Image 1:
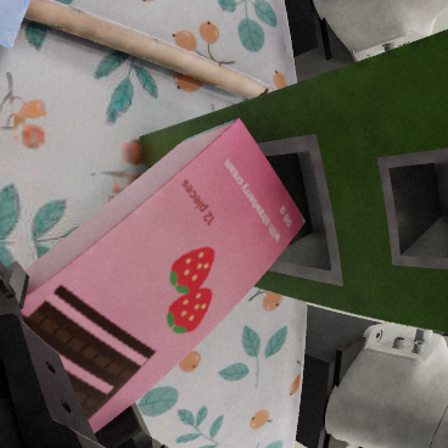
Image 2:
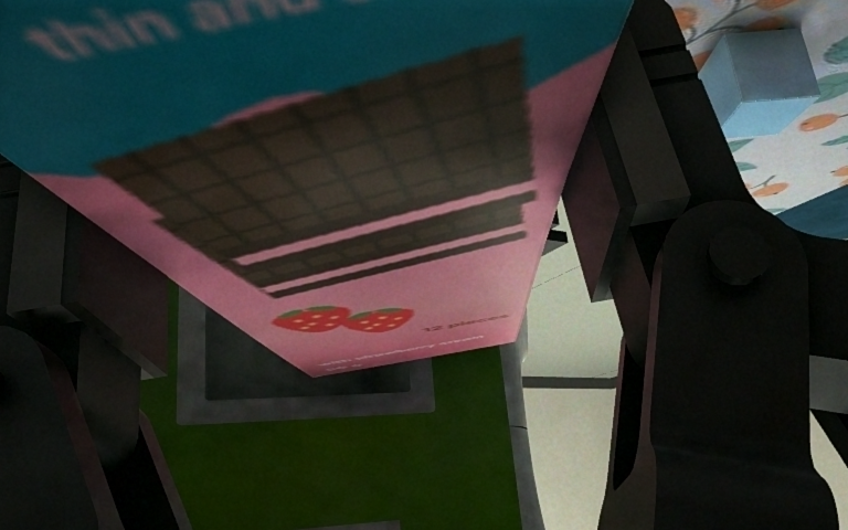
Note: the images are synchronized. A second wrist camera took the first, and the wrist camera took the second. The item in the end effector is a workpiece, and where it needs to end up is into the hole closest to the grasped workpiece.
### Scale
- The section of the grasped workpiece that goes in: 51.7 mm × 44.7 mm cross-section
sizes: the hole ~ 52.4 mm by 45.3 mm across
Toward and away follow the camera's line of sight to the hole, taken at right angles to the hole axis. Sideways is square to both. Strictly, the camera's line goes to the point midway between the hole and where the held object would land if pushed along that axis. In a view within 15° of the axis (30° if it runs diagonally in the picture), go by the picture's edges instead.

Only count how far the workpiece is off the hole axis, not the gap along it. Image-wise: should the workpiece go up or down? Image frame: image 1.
Down

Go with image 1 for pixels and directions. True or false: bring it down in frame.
True

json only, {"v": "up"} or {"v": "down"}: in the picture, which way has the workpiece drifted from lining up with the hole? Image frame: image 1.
{"v": "up"}

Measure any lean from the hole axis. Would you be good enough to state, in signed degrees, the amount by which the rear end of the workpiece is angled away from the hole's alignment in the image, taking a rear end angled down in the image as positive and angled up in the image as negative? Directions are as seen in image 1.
+22°

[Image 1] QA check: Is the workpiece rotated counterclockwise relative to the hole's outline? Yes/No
Yes
